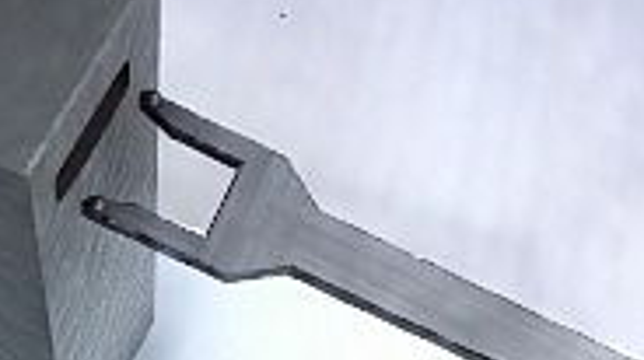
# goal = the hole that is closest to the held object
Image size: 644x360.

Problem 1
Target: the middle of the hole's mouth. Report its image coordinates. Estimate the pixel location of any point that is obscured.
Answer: (93, 132)
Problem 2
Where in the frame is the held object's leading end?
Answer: (111, 149)
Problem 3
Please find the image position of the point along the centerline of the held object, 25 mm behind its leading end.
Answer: (312, 244)
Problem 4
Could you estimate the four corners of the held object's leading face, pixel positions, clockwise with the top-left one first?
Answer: (144, 80), (143, 96), (79, 218), (78, 205)
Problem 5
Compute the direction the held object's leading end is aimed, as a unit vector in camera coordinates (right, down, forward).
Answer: [-0.91, -0.42, -0.06]
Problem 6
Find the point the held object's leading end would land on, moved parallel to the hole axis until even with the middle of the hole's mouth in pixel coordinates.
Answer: (95, 142)
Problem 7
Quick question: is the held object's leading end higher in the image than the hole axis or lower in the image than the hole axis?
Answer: lower
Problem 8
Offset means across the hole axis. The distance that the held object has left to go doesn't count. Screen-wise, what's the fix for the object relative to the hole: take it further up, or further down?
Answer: Take it further up on the screen.
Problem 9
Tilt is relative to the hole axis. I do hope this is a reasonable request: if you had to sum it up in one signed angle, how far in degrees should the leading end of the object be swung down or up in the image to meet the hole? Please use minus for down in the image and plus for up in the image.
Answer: -3°
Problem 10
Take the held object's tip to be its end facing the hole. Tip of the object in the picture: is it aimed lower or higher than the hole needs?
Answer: higher
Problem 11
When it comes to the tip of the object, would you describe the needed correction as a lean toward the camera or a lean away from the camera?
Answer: Away
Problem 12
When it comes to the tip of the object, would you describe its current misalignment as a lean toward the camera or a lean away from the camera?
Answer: Toward
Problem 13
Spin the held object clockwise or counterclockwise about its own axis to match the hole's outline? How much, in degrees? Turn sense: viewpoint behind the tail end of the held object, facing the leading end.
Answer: 9° clockwise
